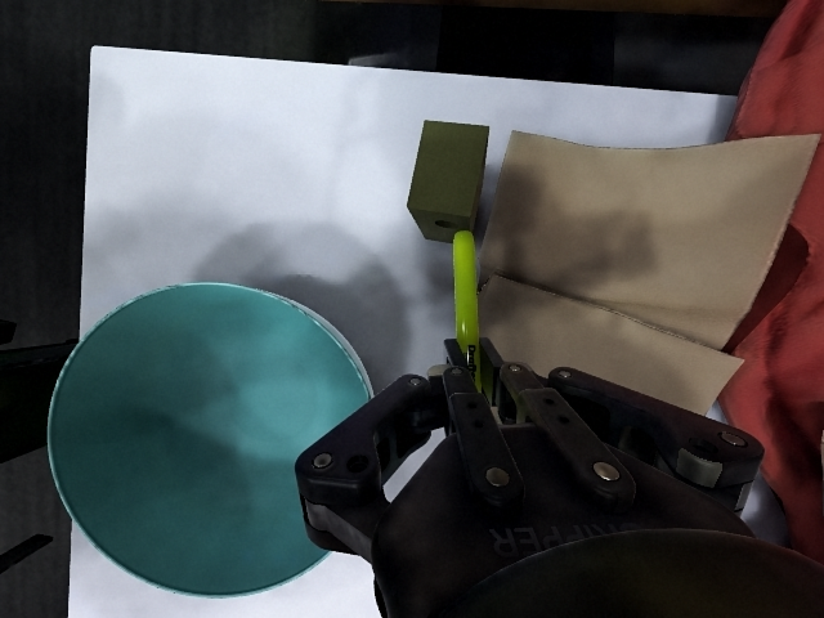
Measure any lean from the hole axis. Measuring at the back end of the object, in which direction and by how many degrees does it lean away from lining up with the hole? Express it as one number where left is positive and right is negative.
-15°
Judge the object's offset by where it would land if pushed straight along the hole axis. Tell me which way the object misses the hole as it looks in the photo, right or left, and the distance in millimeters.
Right, 10 millimeters
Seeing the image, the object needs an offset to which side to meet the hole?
The left
